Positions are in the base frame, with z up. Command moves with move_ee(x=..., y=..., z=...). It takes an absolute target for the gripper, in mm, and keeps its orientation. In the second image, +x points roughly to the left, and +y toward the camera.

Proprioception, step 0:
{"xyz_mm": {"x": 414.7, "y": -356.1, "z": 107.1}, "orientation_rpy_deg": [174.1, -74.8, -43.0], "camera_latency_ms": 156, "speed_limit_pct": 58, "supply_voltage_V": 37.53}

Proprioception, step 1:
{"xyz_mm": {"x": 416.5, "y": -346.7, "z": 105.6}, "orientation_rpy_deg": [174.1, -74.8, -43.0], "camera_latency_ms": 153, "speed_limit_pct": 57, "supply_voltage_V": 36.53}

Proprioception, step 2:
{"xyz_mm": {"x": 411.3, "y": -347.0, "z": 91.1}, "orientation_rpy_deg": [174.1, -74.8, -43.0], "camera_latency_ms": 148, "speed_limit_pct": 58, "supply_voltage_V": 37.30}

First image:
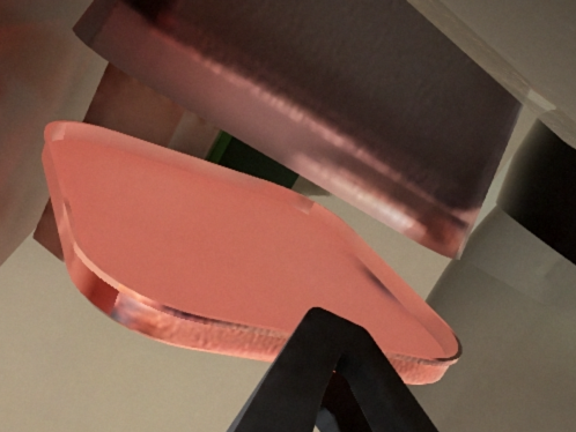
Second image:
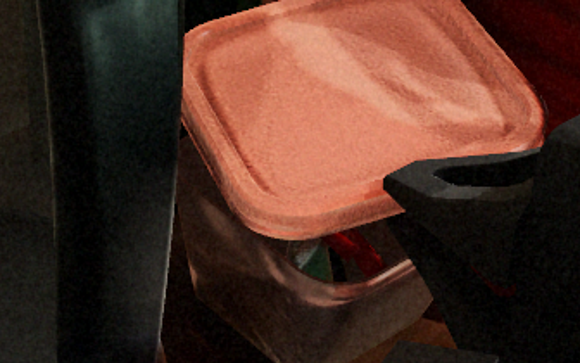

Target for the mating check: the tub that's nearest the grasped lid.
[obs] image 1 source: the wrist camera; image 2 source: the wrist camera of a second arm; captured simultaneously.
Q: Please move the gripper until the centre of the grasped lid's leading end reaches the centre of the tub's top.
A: move_ee(x=408.8, y=-354.9, z=63.7)

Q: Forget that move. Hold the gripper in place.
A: move_ee(x=411.3, y=-347.0, z=91.1)

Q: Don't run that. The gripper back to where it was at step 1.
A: move_ee(x=416.5, y=-346.7, z=105.6)
